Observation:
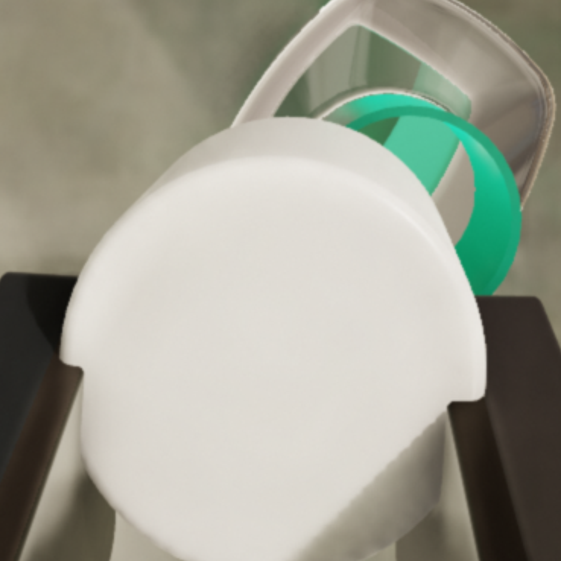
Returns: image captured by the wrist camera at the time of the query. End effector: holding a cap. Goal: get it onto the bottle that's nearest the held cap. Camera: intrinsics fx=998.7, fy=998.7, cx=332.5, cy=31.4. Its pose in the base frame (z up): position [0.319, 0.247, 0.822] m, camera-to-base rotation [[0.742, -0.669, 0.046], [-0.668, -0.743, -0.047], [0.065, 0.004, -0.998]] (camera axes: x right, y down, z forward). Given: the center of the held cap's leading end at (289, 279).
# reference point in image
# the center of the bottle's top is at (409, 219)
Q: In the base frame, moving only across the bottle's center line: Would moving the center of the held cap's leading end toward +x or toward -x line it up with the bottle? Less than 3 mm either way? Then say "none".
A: +x

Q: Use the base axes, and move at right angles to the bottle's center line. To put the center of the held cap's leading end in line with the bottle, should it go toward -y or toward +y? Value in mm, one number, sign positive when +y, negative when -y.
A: -7

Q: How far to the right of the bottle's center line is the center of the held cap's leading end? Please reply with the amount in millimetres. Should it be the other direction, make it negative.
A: -11

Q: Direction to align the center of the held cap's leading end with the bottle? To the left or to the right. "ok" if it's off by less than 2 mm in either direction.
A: Right

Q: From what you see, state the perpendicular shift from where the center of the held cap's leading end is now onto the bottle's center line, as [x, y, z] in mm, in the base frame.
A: [8.8, -6.6, 0.0]

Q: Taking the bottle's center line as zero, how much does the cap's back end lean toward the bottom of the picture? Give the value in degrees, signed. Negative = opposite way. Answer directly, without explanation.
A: 1.3

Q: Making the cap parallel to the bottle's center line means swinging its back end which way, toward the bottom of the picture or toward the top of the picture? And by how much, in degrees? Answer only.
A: Up, 1.3°

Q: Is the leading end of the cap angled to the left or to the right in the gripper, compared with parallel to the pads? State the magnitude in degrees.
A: Right, 2.3°

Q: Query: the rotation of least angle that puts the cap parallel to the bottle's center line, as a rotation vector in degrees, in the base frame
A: [2, 4, 0]

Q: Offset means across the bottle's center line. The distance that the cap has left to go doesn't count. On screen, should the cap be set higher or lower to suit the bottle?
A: higher

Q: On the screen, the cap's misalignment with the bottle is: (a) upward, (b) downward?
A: (b) downward

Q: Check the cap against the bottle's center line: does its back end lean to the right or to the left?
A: Left

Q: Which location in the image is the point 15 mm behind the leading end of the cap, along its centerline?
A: (275, 353)

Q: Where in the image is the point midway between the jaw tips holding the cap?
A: (272, 401)

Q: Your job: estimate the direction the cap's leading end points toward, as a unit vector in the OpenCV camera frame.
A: [0.01, -0.03, 1.00]

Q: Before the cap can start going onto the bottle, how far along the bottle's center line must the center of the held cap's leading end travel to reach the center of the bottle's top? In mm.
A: Unclear when looking along the axis: roughly 15 to 26 mm. A side view would settle it.

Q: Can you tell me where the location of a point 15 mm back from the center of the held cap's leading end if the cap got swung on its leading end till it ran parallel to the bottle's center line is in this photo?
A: (295, 347)

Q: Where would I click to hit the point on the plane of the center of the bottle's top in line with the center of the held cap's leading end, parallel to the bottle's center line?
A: (285, 232)
